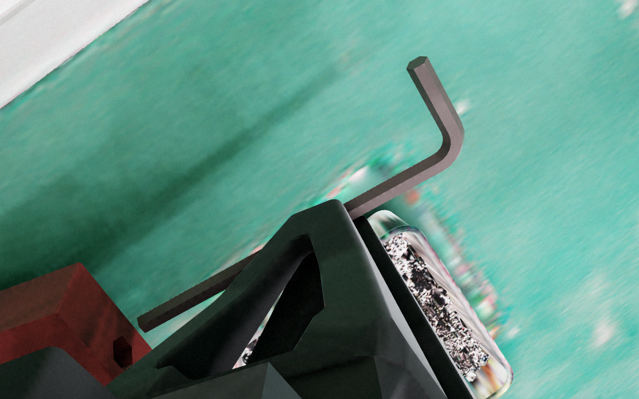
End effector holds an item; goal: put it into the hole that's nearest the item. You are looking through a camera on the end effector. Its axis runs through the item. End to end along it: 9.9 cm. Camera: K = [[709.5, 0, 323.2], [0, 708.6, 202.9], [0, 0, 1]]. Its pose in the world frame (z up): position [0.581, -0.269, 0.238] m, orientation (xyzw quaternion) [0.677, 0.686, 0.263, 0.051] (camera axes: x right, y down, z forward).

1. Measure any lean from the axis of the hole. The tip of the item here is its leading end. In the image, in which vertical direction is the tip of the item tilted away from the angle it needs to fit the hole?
Down
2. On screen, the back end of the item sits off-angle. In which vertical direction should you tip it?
Down
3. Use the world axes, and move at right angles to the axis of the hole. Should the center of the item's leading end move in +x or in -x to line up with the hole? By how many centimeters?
0.4 cm +x
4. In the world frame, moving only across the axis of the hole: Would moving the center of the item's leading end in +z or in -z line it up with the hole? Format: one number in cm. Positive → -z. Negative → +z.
-0.5
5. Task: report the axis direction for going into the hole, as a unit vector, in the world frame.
[0.47, -0.82, -0.33]
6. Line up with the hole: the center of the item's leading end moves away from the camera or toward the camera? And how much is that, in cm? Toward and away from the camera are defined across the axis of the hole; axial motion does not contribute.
0.2 cm toward
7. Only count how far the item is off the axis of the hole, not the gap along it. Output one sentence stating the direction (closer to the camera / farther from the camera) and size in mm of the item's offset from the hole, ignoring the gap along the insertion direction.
The item is 2 mm farther from the camera.
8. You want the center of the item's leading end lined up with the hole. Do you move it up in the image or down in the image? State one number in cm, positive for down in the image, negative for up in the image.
0.6
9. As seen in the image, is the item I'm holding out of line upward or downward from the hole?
upward
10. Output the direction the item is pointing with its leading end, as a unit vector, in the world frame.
[0.58, -0.79, -0.20]
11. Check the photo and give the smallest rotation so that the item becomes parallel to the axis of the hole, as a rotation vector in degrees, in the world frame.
[6, 6, -6]
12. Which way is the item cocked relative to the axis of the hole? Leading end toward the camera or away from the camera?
Toward
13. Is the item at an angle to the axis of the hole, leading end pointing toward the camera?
Yes
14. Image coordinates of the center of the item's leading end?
[142, 324]
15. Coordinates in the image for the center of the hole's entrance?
[123, 353]
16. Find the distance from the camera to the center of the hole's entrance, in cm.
20.1 cm
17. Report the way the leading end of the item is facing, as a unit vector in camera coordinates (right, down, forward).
[-0.86, 0.48, 0.18]
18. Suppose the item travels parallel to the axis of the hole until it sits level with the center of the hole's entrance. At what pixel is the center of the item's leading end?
[121, 331]
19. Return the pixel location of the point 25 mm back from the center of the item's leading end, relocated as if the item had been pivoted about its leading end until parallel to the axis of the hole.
[224, 296]
